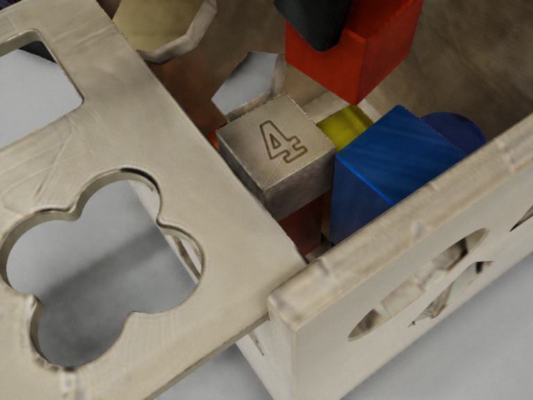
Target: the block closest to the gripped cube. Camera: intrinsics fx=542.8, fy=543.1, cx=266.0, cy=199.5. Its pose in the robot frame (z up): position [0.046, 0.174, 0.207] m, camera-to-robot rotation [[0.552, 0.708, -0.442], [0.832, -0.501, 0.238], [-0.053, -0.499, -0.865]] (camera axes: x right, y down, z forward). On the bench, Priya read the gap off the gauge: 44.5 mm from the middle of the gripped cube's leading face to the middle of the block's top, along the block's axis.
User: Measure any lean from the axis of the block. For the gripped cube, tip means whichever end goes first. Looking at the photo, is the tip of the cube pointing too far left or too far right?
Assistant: It's pointing too far left.

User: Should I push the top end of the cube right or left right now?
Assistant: Left

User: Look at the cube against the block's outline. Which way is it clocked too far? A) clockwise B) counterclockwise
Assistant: B

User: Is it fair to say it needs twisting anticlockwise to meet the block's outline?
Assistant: No

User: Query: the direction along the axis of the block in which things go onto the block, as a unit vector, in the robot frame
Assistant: [0.00, 0.00, -1.00]

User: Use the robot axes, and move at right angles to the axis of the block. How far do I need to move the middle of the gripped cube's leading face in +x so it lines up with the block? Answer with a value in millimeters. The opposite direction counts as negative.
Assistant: 1.6

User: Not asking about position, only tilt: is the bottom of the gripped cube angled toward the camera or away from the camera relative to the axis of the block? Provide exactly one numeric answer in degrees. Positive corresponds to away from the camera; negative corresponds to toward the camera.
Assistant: 1.6

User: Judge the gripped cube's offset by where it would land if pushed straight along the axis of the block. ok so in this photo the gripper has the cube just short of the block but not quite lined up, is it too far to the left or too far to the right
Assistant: too far to the left

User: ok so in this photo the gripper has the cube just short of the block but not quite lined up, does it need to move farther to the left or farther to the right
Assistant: farther to the right

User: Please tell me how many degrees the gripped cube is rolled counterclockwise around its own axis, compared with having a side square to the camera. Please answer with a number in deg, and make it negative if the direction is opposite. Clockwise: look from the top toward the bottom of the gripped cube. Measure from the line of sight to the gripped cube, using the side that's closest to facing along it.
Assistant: -32.1

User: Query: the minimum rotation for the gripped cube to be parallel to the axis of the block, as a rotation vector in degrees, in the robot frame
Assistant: [0, -2, 0]

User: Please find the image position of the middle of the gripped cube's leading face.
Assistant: (346, 58)

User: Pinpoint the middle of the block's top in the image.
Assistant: (347, 139)

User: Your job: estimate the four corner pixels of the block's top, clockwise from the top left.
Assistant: (297, 132), (354, 100), (399, 146), (341, 182)

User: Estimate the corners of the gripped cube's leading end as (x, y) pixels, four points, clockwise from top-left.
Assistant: (283, 61), (339, 12), (410, 54), (354, 109)

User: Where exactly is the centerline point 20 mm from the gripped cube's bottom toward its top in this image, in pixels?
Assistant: (353, 8)

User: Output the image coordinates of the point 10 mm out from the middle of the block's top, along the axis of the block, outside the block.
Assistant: (350, 123)

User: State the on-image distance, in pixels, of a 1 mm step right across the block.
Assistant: 2.6

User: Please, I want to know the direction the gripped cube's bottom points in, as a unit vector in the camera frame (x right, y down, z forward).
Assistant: [0.03, 0.47, 0.88]

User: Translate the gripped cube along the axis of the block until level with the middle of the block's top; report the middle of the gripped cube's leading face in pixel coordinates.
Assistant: (338, 140)

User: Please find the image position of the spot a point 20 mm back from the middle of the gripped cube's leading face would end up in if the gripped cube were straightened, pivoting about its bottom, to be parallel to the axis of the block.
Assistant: (352, 7)

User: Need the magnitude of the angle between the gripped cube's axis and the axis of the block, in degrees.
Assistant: 2.3°
